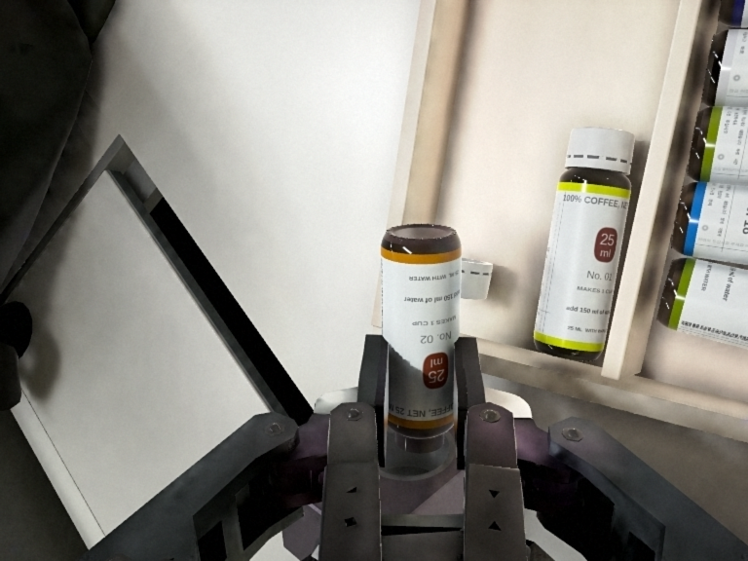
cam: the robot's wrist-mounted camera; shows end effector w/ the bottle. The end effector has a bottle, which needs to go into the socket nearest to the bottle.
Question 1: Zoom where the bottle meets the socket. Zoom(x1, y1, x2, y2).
zoom(170, 190, 520, 540)
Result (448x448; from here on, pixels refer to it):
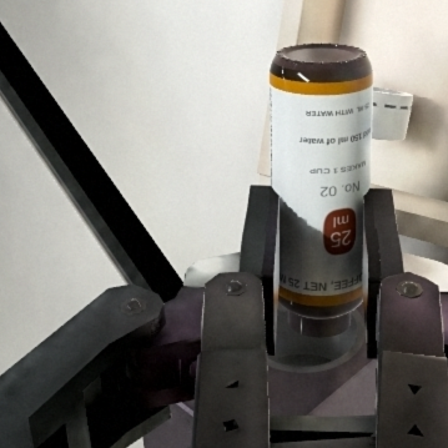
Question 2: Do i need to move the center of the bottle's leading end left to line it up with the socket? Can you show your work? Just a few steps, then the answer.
Leading end at (319, 320), socket at (302, 328)
Gap along the axis ≈ 4.1 mm
Pushed straight in, it lands at (319, 333)
Its miss has a component of 16.6 px right
Scale that way ≈ 3.88 px/mm
Offset = 16.6 / 3.88 = 4.3 mm
So: Yes
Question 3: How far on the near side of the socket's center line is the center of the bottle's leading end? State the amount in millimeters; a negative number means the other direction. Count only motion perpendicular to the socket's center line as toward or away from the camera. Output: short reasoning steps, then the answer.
Leading end at (319, 320), socket at (302, 328)
Gap along the axis ≈ 4.1 mm
Pushed straight in, it lands at (319, 333)
Its miss has a component of 5.0 px to the near side
Scale that way ≈ 2.59 px/mm
Offset = 5.0 / 2.59 = 1.9 mm
So: 1.9
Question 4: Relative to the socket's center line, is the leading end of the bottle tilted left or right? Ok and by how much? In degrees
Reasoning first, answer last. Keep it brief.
Leading end at (319, 320)
50 mm back along its center line: (320, 134)
If it were straight, that would be at (318, 148)
The difference has a component of 2.1 px right
At about 4.29 px/mm, that's 2.1 / 4.29 = 0.5 mm
Its tail end leans asin(0.5 / 50) = 1° that way, so its leading end points left
So: Left, 1°
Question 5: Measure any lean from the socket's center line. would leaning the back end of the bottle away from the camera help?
no
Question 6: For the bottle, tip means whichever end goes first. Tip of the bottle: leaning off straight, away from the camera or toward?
Toward
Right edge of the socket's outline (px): (357, 328)
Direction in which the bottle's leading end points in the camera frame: [0.01, 0.95, 0.30]
